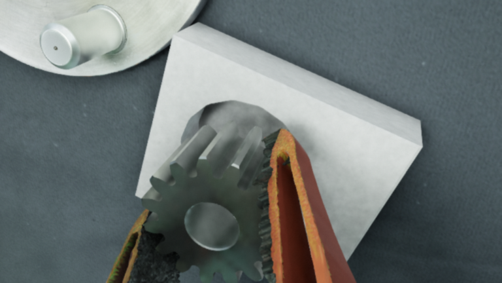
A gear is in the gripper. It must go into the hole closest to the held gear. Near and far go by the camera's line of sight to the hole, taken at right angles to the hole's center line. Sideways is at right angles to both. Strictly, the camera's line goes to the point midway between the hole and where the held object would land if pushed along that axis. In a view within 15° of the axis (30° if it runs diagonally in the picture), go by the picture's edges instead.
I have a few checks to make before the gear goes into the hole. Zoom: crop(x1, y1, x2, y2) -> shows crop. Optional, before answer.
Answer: crop(140, 30, 380, 270)
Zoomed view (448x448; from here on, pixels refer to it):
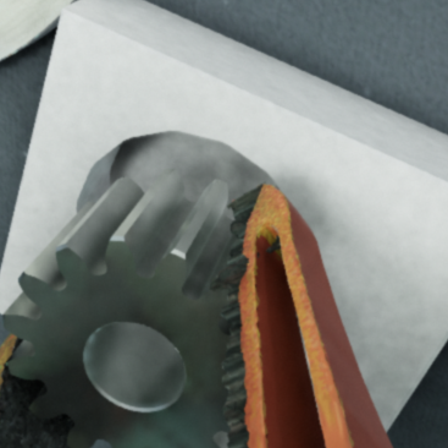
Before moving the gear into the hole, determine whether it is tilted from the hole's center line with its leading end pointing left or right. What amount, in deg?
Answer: left, 2.0°
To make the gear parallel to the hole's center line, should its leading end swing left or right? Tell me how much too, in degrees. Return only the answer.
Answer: right, 2.0°
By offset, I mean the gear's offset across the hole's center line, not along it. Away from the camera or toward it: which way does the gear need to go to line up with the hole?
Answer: toward
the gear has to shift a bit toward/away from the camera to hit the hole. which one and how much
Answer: toward, 2.1 mm
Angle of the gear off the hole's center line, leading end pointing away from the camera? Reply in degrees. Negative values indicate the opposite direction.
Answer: +3.4
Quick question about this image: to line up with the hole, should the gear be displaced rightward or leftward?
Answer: It should be displaced leftward.
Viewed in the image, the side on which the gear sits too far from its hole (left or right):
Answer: Right
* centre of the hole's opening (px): (185, 244)
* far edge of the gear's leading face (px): (128, 360)
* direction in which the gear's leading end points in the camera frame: [0.24, -0.41, 0.88]
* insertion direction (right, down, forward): [0.30, -0.44, 0.85]
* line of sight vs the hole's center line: 35.1°
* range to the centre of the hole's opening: 14.4 cm
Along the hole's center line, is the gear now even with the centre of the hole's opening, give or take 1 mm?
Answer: no
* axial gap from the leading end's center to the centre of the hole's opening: 7.1 mm
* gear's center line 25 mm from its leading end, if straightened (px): (125, 369)
